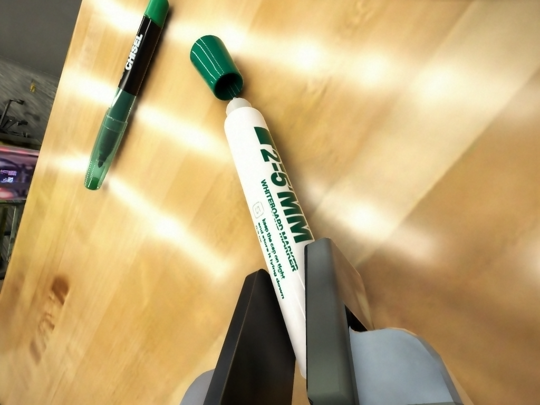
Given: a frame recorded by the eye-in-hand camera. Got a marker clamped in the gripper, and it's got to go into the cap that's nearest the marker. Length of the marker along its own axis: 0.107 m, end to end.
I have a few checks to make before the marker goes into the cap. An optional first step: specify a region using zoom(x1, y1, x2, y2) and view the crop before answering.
zoom(180, 20, 340, 180)
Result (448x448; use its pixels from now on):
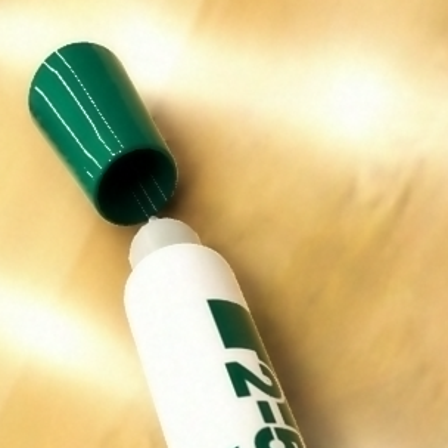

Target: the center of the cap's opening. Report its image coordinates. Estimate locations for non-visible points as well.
(137, 188)

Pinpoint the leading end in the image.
(152, 218)

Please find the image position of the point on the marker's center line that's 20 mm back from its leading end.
(185, 308)

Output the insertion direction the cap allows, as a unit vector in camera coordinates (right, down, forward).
[-0.49, -0.83, 0.25]

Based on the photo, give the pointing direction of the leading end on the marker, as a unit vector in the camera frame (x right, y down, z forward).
[-0.31, -0.87, 0.37]

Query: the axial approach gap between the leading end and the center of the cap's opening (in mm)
4

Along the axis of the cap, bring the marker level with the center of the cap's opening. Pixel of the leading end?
(141, 201)

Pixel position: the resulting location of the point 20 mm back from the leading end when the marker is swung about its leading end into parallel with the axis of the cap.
(210, 309)

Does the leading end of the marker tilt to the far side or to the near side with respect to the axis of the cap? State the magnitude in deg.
9.3 degrees to the far side

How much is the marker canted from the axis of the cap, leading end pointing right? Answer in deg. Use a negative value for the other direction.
+8.9

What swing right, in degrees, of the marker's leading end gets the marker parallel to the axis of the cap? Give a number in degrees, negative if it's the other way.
-8.9

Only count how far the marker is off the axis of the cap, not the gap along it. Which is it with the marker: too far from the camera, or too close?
Too far from the camera, 3 mm.

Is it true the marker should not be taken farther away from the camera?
Yes
